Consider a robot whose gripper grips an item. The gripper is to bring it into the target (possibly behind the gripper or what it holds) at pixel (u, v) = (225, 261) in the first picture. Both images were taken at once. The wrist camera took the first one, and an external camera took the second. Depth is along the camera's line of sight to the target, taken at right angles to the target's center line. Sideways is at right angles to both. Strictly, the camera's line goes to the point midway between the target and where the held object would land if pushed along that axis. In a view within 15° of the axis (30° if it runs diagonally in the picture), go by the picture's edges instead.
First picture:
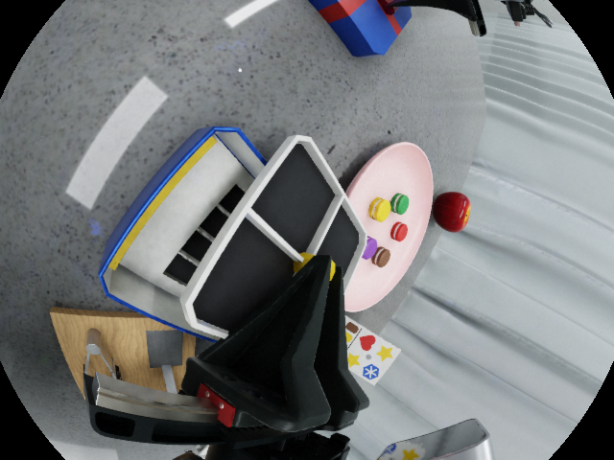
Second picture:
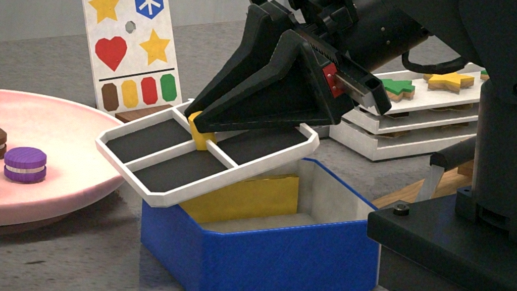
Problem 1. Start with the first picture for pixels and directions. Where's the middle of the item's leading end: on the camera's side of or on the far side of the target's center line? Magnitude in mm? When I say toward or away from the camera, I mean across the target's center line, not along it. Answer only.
23 mm to the far side
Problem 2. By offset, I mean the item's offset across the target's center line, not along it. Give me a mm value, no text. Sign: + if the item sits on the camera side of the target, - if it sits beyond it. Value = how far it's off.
-23
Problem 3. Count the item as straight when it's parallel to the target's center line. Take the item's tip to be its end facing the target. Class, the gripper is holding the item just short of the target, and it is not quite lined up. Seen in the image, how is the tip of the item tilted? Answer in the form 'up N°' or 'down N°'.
down 15°
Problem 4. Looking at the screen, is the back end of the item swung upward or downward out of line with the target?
upward
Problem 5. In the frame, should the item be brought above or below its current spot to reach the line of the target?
Below
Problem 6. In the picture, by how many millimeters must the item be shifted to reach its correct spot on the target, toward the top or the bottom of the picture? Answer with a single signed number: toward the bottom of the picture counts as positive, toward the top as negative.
+30 mm
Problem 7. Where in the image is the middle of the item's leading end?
[297, 262]
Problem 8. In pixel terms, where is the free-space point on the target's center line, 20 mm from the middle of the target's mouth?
[238, 278]
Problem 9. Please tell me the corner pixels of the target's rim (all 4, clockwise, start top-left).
[228, 119], [325, 239], [234, 347], [95, 287]
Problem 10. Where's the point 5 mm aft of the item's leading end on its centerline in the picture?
[303, 264]
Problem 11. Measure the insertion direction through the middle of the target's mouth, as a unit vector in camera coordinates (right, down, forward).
[-0.61, -0.35, 0.71]
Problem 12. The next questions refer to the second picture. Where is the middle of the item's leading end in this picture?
[206, 149]
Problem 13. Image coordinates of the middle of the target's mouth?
[262, 192]
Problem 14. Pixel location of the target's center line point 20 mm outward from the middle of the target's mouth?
[264, 161]
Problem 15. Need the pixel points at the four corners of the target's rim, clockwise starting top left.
[142, 169], [309, 155], [387, 217], [209, 234]
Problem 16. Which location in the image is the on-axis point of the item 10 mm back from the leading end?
[203, 134]
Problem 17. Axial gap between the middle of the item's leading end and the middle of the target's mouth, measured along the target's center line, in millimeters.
21 mm
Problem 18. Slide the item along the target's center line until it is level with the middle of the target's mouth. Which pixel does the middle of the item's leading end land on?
[204, 182]
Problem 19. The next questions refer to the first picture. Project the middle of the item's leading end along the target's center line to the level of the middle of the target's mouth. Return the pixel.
[279, 248]
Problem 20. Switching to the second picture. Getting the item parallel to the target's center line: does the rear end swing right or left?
right
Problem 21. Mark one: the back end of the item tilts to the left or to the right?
left
